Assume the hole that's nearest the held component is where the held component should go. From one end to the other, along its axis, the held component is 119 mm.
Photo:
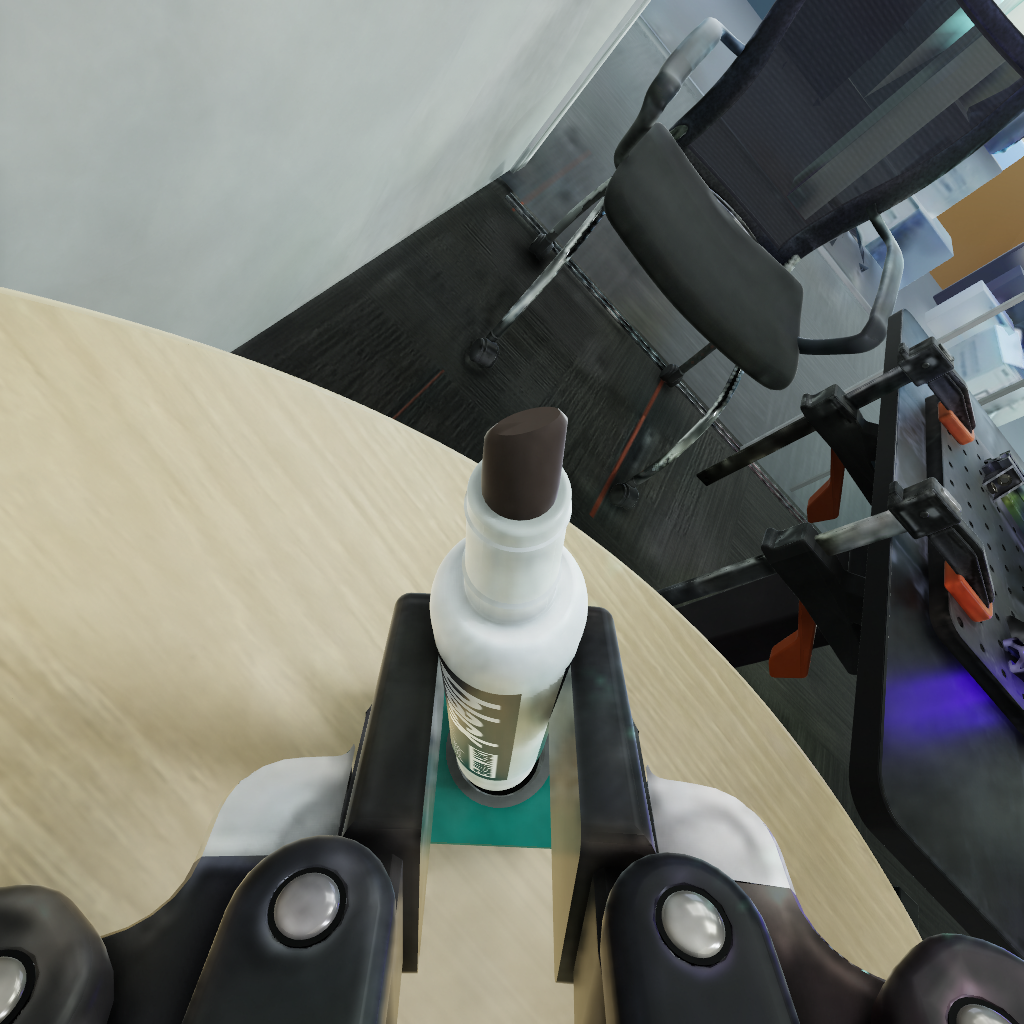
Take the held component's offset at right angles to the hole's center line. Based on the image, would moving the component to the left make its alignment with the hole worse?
Yes
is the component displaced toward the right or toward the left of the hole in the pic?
toward the left
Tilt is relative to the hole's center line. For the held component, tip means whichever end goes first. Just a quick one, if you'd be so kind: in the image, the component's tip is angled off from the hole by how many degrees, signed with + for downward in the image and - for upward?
+7°
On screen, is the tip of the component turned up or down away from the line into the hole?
down
